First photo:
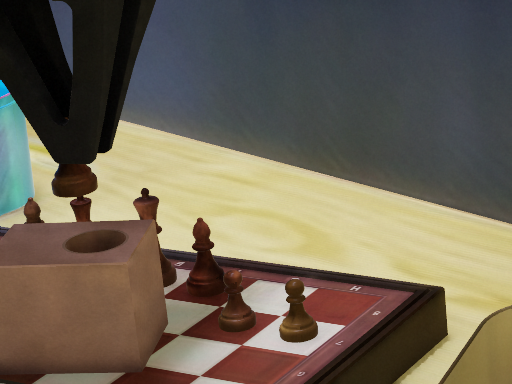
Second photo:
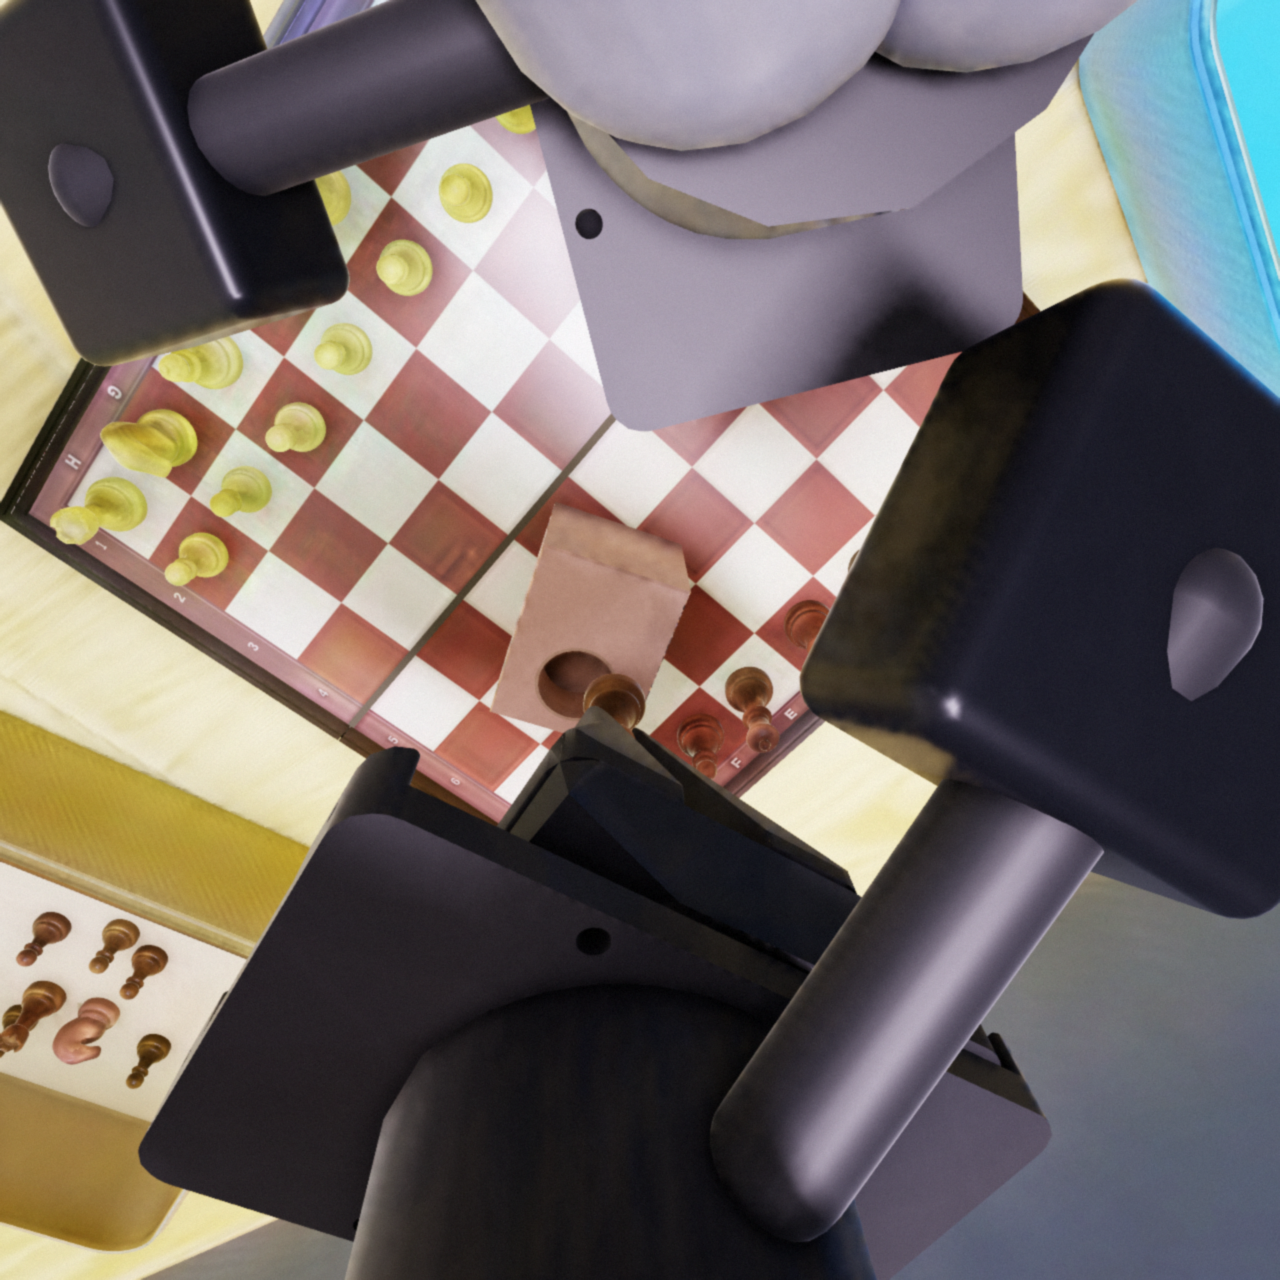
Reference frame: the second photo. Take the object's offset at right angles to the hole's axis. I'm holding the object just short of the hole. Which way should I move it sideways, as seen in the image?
Left.
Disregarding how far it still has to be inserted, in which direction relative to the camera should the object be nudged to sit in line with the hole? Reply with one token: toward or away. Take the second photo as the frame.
away
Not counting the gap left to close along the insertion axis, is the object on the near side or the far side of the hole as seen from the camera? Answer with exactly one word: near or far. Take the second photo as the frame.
near
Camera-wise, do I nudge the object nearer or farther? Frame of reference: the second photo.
farther
